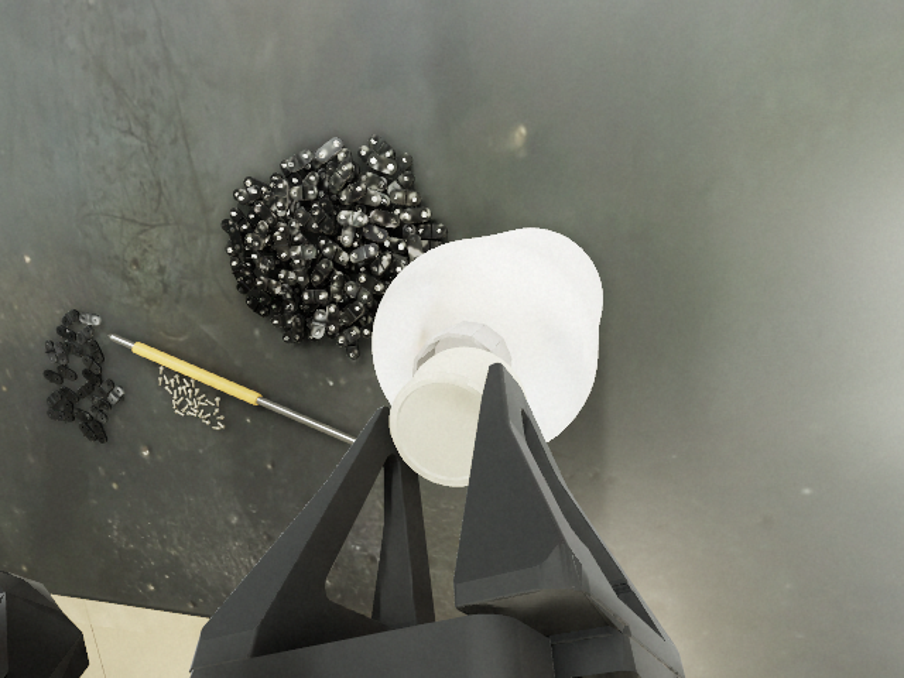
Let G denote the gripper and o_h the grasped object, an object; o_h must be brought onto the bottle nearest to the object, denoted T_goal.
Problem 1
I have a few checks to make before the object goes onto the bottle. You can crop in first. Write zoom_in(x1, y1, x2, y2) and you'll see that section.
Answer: zoom_in(370, 270, 580, 480)
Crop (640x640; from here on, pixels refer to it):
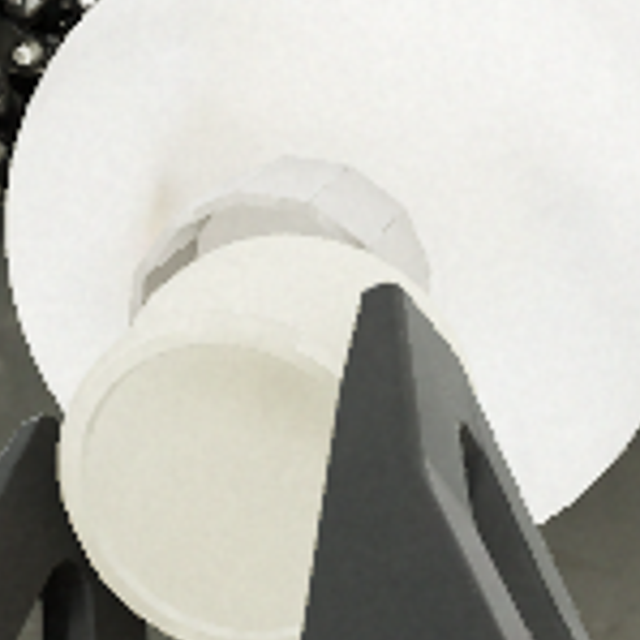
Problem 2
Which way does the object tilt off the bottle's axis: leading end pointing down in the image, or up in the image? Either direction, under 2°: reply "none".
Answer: none
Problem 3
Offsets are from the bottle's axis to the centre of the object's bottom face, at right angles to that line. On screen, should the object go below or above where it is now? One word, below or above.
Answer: above
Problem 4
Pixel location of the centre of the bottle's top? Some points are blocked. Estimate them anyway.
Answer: (260, 329)
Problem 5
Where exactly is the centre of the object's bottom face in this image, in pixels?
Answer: (300, 404)
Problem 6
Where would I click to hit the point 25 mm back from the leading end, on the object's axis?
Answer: (231, 494)
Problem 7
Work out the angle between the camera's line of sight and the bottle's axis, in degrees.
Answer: 23°
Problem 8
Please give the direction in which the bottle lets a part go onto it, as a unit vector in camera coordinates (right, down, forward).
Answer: [0.27, -0.22, 0.94]
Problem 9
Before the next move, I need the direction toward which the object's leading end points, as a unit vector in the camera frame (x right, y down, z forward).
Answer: [0.30, -0.23, 0.93]
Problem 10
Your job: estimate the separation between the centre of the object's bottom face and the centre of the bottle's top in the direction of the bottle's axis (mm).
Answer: 3.9 mm
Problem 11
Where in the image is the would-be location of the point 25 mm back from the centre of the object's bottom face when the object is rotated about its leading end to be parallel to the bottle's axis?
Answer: (237, 491)
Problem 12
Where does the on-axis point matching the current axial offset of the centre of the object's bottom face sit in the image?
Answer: (251, 339)
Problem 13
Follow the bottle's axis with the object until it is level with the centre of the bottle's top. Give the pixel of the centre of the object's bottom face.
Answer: (308, 392)
